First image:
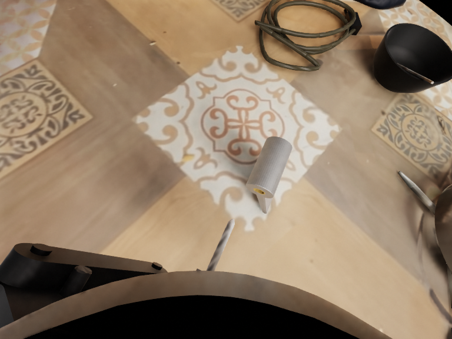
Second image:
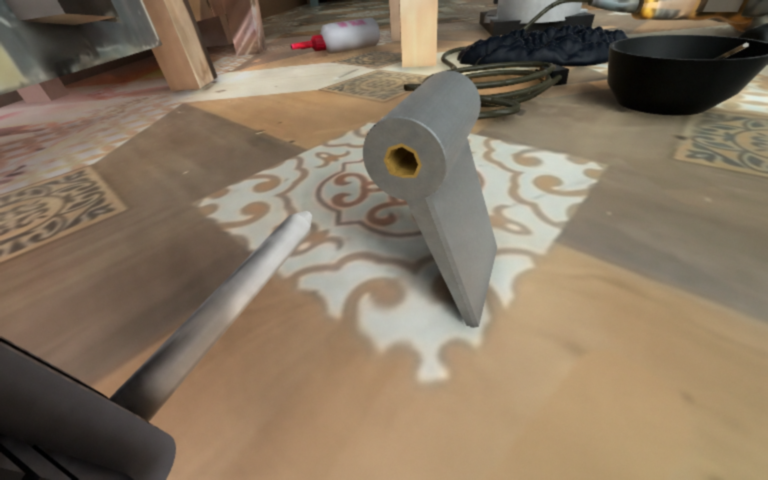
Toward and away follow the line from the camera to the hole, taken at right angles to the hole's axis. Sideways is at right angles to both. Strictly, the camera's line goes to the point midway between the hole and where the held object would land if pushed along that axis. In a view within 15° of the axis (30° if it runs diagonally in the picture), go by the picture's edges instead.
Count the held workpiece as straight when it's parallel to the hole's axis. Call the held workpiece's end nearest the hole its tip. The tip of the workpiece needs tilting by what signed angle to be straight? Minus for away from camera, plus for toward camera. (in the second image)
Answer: -2°

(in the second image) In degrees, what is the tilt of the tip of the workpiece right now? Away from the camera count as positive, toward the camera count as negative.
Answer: -2°

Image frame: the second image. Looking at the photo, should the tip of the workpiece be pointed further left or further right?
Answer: It should be pointed further right.

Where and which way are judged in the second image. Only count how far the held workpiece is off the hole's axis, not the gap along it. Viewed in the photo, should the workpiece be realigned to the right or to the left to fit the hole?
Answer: Right

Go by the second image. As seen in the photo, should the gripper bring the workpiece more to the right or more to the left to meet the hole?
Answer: It should bring it more to the right.

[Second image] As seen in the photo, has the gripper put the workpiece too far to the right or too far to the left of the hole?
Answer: It has put it too far to the left.
